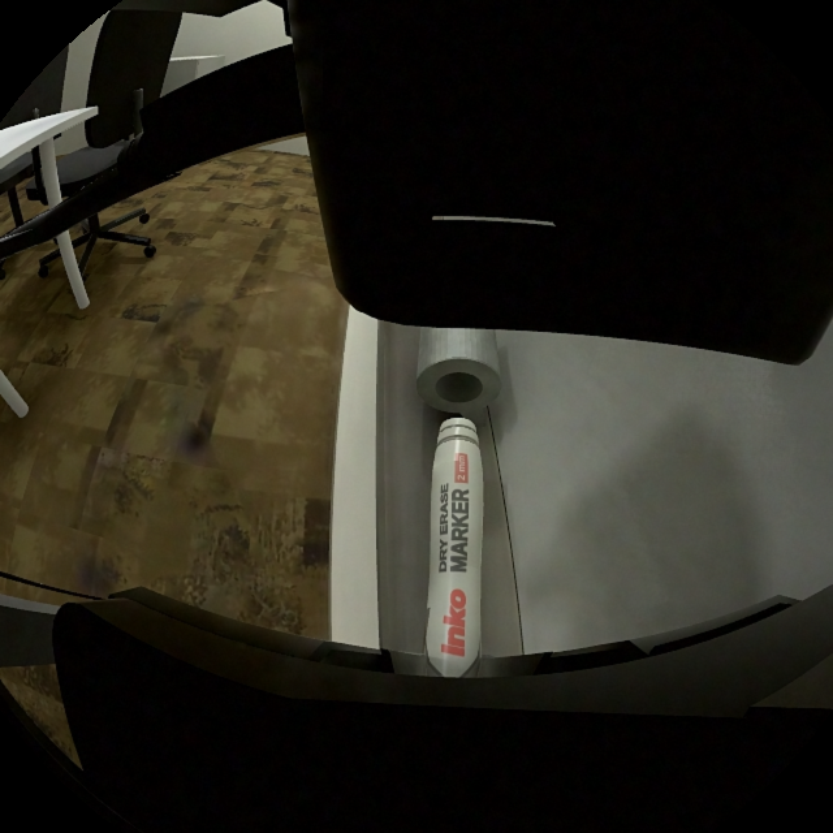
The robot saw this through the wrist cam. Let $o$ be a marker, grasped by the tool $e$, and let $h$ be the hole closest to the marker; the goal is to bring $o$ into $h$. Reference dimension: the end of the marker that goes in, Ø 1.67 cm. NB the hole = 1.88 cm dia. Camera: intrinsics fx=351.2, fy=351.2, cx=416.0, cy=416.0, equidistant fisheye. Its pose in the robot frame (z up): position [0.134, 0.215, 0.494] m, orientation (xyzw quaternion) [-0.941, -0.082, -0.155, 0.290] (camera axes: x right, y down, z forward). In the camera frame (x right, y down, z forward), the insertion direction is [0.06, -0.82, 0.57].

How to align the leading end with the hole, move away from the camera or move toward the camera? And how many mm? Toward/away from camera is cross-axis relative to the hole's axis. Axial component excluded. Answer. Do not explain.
Away, 0.7 mm

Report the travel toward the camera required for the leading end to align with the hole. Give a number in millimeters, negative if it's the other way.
-0.7

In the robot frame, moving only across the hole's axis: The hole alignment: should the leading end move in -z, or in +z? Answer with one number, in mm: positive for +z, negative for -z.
-0.4

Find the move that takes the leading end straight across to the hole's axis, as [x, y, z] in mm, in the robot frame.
[0.8, 0.0, -0.4]

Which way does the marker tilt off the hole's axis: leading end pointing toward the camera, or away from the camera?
Away

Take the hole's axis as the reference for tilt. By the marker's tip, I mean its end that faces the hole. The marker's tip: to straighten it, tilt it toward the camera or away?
Toward, by 4.1°.

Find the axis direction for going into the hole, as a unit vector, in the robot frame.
[0.00, 1.00, 0.00]
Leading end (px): (457, 428)
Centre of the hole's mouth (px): (458, 388)
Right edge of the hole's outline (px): (482, 388)
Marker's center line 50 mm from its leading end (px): (455, 565)
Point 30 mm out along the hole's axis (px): (459, 454)
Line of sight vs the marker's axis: 52.7 degrees
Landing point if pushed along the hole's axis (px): (457, 387)
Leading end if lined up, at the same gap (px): (459, 429)
